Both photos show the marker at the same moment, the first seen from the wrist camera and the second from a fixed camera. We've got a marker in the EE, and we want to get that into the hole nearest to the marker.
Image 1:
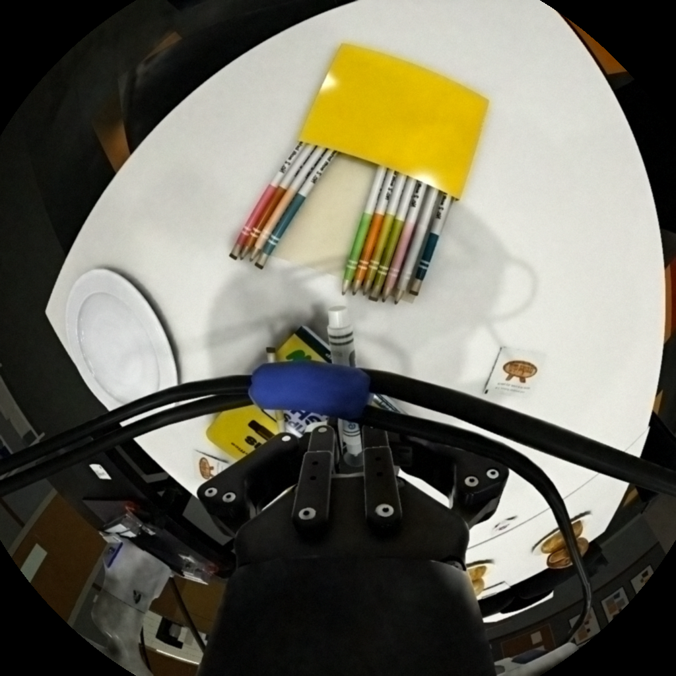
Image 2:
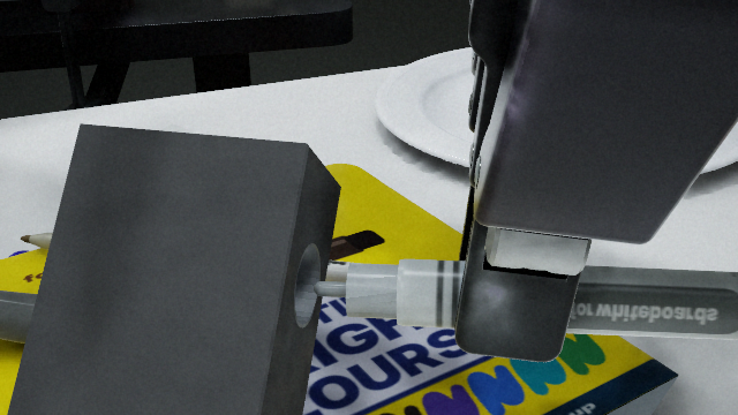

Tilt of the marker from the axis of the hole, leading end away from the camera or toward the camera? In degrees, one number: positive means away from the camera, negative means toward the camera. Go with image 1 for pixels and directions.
1
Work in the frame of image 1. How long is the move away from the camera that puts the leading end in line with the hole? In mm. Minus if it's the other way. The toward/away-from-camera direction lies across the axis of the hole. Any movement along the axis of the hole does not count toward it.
-0.7
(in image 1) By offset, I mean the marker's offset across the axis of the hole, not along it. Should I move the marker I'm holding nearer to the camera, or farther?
I should move it nearer.
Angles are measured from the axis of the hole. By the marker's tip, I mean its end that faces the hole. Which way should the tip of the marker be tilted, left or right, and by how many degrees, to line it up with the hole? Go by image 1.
Left, 8 degrees
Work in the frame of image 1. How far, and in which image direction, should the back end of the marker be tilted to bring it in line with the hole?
8° to the right
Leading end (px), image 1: (355, 455)
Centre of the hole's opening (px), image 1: (355, 457)
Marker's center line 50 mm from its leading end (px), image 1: (349, 402)
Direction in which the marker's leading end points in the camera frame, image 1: [0.12, 0.92, 0.38]
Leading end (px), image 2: (314, 288)
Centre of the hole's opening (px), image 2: (307, 285)
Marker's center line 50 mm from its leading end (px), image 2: (546, 298)
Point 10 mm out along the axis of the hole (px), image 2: (352, 291)
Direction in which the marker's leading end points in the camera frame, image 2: [-0.99, -0.03, 0.11]
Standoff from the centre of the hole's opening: 1.3 mm
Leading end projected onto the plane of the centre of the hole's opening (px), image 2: (308, 287)
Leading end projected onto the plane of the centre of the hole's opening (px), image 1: (355, 456)
